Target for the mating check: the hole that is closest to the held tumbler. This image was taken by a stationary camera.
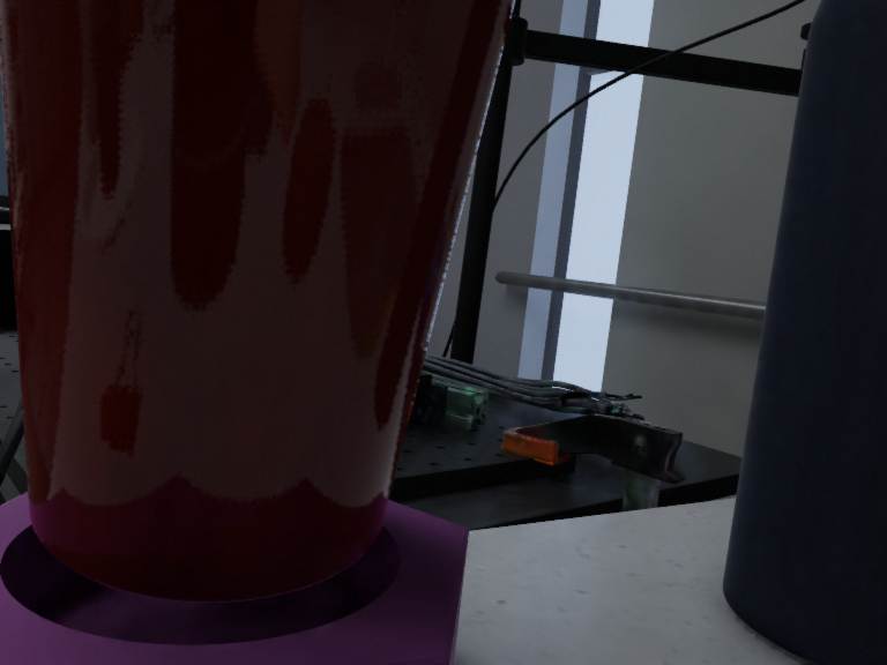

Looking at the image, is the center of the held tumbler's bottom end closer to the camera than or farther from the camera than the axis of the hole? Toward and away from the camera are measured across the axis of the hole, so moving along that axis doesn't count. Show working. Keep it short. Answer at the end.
Lower end at [218, 498], hole at [215, 544]
Gap along the axis ≈ 6.7 mm
Pushed straight in, it lands at [216, 528]
Its miss has a component of 16.2 px farther from the camera
Scale that way ≈ 1.96 px/mm
Offset = 16.2 / 1.96 = 8.3 mm
Answer: Farther
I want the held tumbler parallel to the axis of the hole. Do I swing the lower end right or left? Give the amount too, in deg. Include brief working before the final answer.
Lower end at [218, 498]
50 mm back along its center line: [242, 265]
If it were straight, that would be at [236, 257]
The difference has a component of 6.2 px right
At about 5.33 px/mm, that's 6.2 / 5.33 = 1.2 mm
Its top leans asin(1.2 / 50) = 1° that way, so its lower end points left
Answer: 1° right
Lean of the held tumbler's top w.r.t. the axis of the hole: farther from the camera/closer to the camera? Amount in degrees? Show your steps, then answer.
If it were straight, the held tumbler would be seen about 70° from end-on
It's seen about 59° from end-on
Its top leans 70 - 59 = 11° closer to the camera, so its lower end points farther from the camera
Answer: 11° closer
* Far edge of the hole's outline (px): [220, 483]
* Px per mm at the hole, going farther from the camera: 2.1
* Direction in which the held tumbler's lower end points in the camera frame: [-0.18, 0.94, 0.28]
